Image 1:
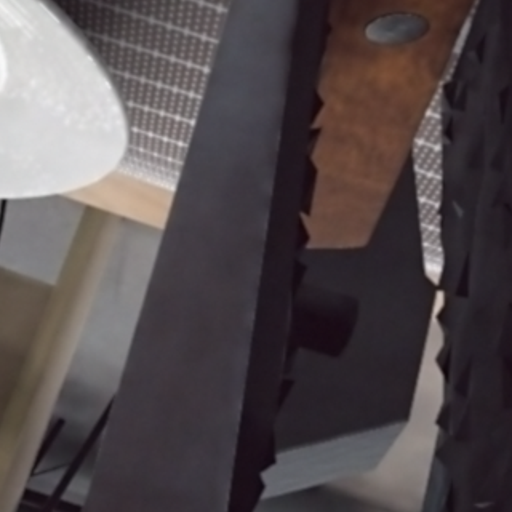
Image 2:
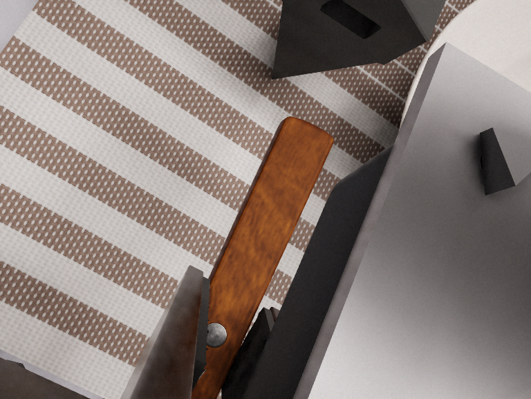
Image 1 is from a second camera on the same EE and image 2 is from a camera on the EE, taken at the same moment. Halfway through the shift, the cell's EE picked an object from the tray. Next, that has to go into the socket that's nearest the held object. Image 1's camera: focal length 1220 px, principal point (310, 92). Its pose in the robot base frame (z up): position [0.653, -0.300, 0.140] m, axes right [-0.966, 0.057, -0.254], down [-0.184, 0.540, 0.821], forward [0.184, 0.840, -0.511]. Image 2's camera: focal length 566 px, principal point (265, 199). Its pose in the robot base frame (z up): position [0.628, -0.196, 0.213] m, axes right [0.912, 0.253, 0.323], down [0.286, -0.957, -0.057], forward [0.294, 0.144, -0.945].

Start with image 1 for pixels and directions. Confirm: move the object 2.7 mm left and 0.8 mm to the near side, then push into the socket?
Not yet. That move goes the wrong way. Swing the object's tail end 3 degrees to the far side, pivoting on its leading end. Turn it 17 degrees clockwise, as seen from its tail end. Move the object 2.7 mm right and 0.8 mm to the near side. Then slide it straight in.

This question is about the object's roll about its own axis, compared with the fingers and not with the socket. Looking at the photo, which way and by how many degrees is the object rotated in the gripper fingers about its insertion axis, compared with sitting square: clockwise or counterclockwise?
counterclockwise, 10°
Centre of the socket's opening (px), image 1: (304, 315)
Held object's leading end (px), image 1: (316, 216)
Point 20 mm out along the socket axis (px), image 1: (320, 268)
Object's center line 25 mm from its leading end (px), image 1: (341, 141)
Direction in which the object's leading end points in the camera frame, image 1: [-0.12, 0.44, 0.89]
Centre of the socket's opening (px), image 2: (349, 18)
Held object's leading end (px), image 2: (308, 128)
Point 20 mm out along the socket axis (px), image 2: (322, 77)
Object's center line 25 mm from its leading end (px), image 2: (271, 208)
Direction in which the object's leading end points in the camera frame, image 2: [0.41, -0.88, 0.25]
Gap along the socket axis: 34.7 mm
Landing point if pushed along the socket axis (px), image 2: (356, 24)
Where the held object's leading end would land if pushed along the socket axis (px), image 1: (289, 305)

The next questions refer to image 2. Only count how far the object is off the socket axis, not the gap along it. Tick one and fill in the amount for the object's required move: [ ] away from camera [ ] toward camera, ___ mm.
Toward camera, 1.6 mm

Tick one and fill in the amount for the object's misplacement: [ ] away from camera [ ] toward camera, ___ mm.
Away from camera, 1.6 mm
